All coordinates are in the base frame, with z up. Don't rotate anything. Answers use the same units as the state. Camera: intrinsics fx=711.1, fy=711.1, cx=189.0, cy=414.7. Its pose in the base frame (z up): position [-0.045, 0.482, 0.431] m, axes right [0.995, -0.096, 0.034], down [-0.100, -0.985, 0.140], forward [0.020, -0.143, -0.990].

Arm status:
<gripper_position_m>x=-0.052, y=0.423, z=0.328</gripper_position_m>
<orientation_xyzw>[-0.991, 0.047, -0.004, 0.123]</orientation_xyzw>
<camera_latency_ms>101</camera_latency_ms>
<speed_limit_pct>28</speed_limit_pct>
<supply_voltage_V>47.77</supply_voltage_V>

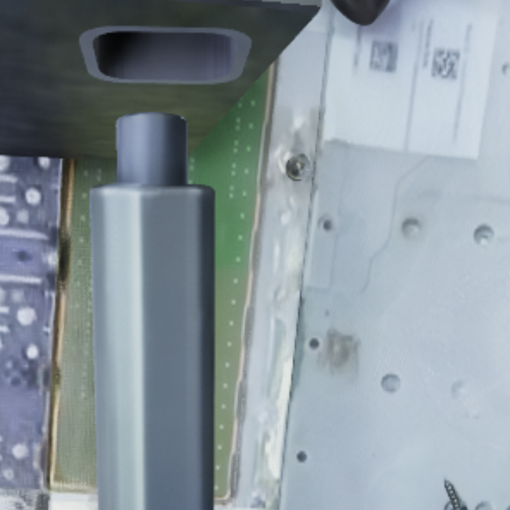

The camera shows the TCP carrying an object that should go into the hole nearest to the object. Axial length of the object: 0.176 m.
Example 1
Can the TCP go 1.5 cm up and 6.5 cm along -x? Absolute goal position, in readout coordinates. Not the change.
x=-0.117, y=0.423, z=0.343
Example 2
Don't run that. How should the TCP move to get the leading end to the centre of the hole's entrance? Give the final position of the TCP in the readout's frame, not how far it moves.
x=-0.049, y=0.431, z=0.328
